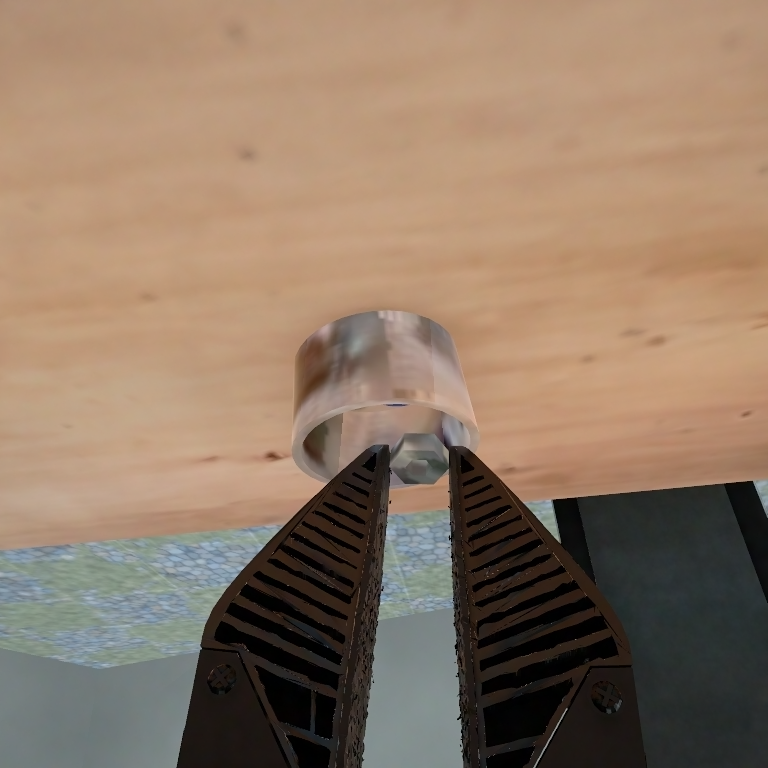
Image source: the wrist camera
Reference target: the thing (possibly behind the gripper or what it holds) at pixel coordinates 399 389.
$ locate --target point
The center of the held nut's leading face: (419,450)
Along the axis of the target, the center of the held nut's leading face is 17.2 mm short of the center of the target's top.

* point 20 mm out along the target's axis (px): (405,464)
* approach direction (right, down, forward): [-0.05, -0.83, 0.56]
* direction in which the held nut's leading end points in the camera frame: [0.07, -0.67, 0.74]
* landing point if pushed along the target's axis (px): (413,387)

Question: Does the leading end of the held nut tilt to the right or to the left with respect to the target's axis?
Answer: right

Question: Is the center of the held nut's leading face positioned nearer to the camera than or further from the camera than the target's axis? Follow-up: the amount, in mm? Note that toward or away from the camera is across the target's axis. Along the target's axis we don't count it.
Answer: nearer, 0.4 mm

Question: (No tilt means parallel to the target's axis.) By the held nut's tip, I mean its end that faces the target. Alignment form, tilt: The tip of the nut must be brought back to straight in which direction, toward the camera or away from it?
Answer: The tip must be brought back 14° toward the camera.

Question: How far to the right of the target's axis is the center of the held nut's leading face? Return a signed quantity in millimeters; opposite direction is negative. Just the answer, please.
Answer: 3.4
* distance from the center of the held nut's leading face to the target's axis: 3.4 mm
